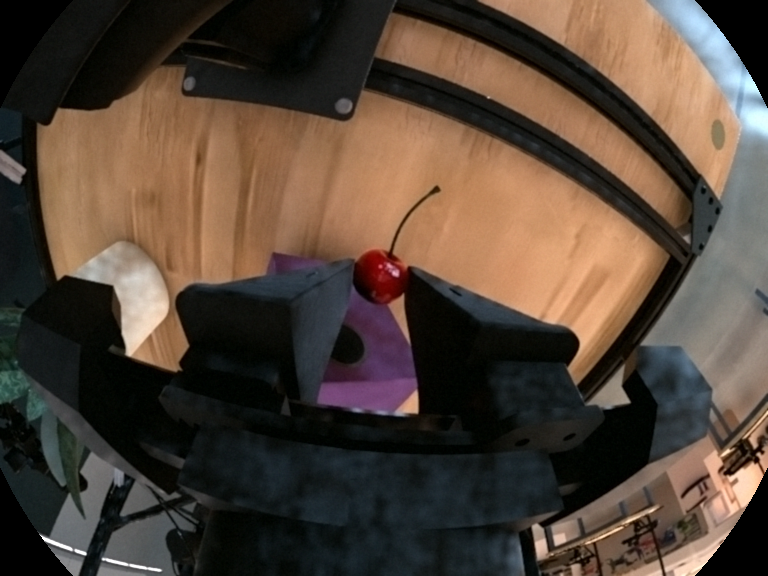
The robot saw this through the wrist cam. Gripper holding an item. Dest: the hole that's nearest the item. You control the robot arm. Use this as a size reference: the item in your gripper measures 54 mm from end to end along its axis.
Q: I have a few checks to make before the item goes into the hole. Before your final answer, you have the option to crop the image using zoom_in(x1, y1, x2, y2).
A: zoom_in(270, 140, 550, 420)
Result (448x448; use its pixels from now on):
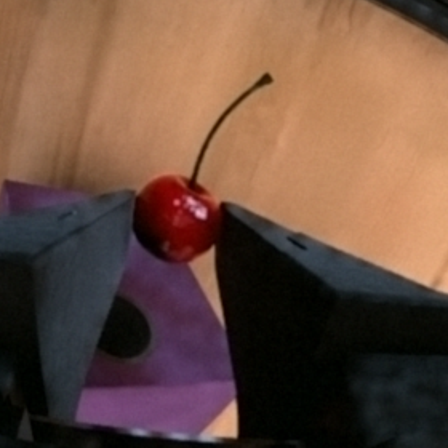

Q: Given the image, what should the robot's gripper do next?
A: Tilt the item's back end 8 degrees nearer to the camera, pivoting on its leading end. Shift the item 2.2 mm further from the camera. Then slide it straight in.

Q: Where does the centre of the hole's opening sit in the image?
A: (115, 324)

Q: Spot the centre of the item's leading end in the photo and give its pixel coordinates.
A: (157, 251)

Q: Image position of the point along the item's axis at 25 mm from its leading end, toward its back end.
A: (203, 170)

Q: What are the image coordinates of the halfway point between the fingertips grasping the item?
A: (177, 204)

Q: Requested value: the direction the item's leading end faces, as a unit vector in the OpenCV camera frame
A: [-0.47, 0.81, 0.35]

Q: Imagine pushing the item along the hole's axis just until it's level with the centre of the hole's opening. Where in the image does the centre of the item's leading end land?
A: (113, 328)
